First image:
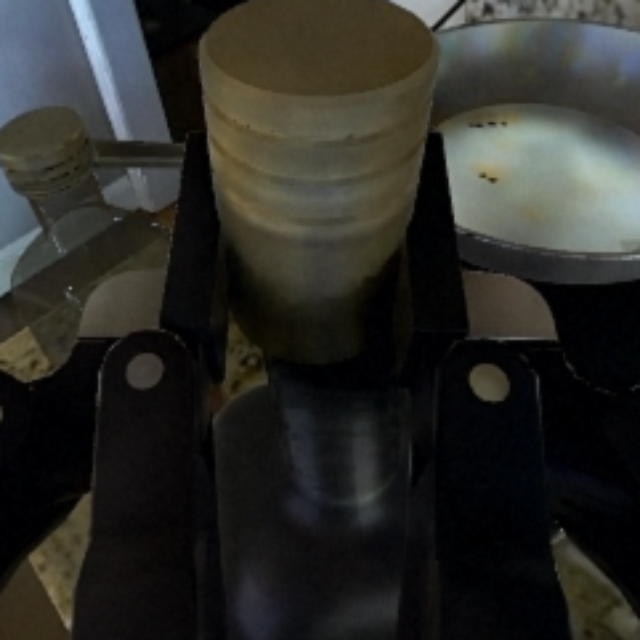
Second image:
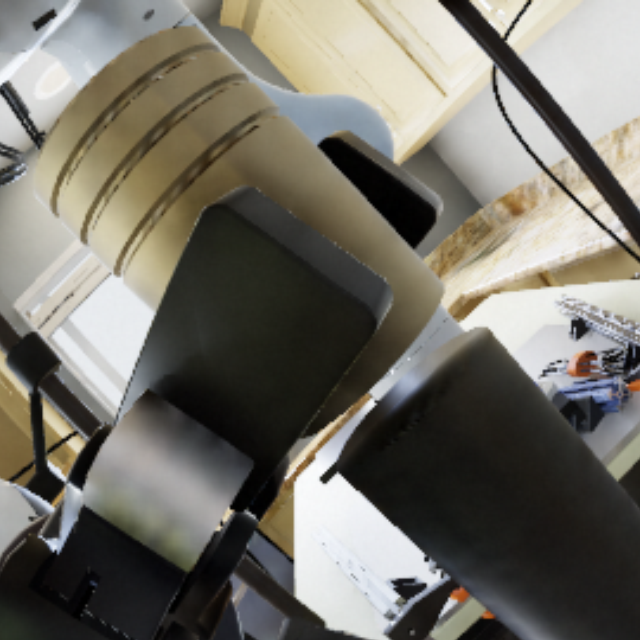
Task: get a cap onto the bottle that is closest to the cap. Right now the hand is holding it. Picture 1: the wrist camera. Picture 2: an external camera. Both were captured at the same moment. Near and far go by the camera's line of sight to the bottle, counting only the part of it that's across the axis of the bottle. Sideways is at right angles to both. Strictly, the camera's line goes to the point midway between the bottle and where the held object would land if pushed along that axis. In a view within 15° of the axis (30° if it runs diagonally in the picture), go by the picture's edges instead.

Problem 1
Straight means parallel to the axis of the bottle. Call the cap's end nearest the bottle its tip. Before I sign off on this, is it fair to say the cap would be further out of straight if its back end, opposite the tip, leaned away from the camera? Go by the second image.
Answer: No
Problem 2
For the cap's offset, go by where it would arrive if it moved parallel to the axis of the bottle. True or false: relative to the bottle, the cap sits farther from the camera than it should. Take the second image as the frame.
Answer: True
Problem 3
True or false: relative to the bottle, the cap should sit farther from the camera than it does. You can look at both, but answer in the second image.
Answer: False
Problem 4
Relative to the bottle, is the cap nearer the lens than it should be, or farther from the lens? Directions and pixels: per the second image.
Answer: Farther
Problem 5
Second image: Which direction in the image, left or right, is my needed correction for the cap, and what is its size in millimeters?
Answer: Right, 1 mm
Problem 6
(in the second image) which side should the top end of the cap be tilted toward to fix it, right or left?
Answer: right
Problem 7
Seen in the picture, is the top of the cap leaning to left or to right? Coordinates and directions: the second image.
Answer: left
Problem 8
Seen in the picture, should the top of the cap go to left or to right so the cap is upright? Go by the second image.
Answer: right
